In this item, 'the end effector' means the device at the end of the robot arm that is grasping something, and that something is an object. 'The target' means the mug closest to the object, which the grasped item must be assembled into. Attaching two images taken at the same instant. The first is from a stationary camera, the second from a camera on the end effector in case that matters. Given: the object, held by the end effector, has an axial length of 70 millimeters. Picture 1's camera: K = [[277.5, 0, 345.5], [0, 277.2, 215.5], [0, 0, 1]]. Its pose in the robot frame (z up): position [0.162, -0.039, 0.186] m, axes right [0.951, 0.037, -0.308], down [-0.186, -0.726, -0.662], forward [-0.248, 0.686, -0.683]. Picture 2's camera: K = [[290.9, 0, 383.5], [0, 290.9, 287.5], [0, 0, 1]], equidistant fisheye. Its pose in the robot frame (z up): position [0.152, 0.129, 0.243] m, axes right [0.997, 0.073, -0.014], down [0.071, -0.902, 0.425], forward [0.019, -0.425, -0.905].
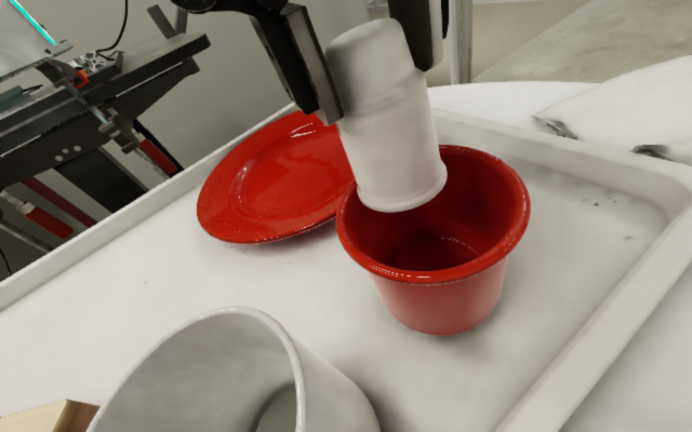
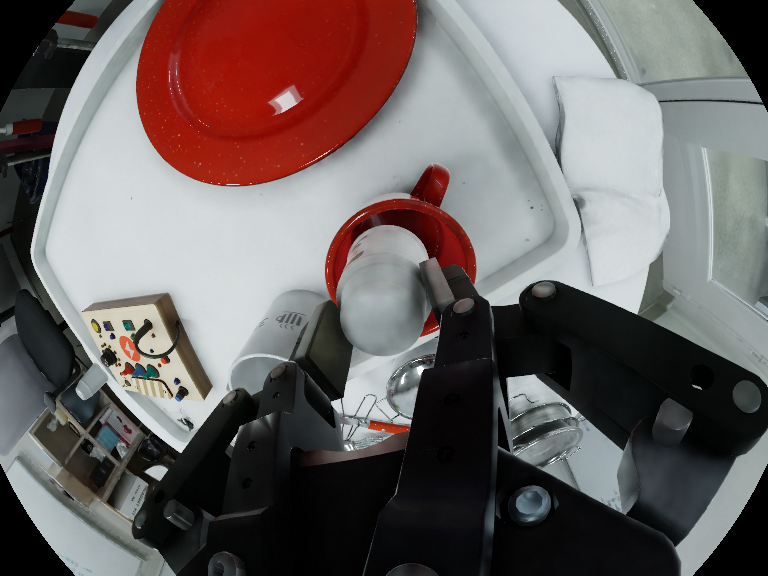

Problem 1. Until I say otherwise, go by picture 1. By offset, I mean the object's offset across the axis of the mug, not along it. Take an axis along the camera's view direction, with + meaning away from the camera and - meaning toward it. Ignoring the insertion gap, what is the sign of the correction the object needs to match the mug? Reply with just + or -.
-
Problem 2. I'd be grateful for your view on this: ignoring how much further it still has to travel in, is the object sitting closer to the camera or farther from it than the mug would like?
farther
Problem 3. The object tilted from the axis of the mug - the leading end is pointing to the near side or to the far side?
Near side
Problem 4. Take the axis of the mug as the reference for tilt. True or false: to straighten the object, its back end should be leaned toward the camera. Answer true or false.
true
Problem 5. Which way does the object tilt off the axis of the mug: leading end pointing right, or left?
Right
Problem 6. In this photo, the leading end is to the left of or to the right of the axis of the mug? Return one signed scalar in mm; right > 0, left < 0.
-8.6
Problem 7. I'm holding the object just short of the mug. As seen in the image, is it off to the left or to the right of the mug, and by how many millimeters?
To the left, 8.6 mm
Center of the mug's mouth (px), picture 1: (421,199)
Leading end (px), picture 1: (400,182)
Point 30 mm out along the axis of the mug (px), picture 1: (413,149)
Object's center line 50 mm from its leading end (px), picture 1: (373,85)
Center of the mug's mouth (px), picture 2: (401,277)
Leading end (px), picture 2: (388,264)
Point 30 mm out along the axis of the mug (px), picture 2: (404,301)
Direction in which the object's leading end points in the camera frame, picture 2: [0.04, -0.37, 0.93]
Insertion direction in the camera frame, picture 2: [0.01, -0.43, 0.90]
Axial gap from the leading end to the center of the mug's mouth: 5.5 mm
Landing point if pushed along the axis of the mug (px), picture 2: (388,261)
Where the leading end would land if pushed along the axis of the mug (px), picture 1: (402,190)
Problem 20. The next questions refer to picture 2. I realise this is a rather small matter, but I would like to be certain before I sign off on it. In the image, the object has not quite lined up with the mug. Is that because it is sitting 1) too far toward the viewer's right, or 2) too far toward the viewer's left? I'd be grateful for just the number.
2
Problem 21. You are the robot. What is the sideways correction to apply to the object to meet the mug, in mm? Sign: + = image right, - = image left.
+7.3 mm
